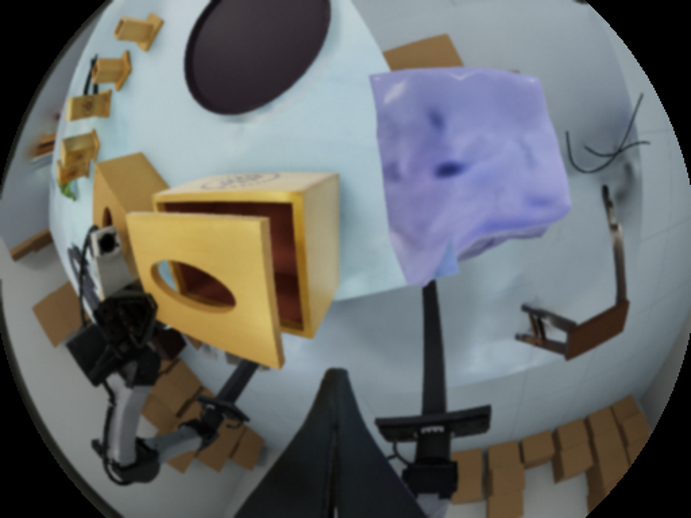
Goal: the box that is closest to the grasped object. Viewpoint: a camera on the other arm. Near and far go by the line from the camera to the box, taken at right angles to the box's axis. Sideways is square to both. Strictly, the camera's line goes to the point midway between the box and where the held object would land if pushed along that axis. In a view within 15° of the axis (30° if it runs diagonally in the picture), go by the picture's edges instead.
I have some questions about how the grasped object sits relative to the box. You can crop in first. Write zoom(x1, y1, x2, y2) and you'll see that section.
zoom(90, 130, 400, 440)
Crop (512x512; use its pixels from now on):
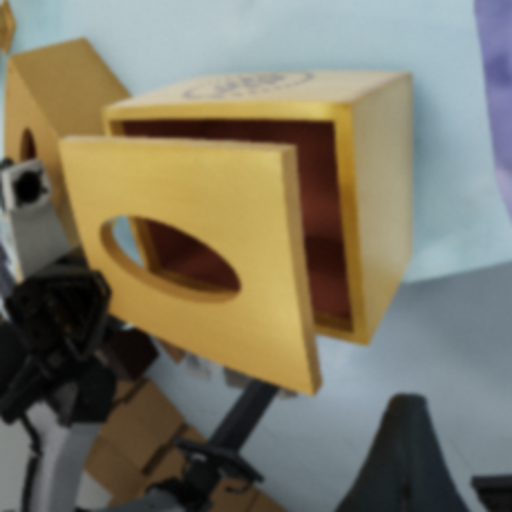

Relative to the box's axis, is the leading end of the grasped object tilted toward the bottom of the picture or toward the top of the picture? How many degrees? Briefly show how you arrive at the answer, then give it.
Leading end at (171, 251)
10 mm back along its center line: (156, 261)
If it were straight, that would be at (156, 262)
The difference has a component of 1.3 px toward the top of the picture
At about 2.31 px/mm, that's 1.3 / 2.31 = 0.6 mm
Its back end leans asin(0.6 / 10) = 3° that way, so its leading end points toward the bottom of the picture
=> down, 3°

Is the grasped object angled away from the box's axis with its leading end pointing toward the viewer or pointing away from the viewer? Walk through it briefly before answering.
If it were straight, the grasped object would be seen about 59° from end-on
It's seen about 56° from end-on
Its back end leans 59 - 56 = 3° toward the viewer, so its leading end points away from the viewer
=> away

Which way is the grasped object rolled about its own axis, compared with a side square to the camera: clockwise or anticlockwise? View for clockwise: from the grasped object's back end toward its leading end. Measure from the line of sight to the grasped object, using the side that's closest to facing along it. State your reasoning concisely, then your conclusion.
Across its leading end, its midline runs from (149, 137) to (197, 340)
Square to the camera, that would run from (118, 151) to (234, 344)
So it's rolled about 31° clockwise
=> clockwise

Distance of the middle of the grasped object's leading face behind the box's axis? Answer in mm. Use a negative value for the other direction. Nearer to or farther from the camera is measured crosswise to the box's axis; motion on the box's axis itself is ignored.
-0.2

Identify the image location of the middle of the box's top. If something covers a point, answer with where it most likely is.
(212, 221)

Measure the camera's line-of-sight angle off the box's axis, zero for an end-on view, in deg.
52°

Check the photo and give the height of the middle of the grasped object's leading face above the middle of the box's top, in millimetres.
30.1 mm

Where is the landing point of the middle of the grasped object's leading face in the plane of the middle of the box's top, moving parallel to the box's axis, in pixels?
(211, 220)
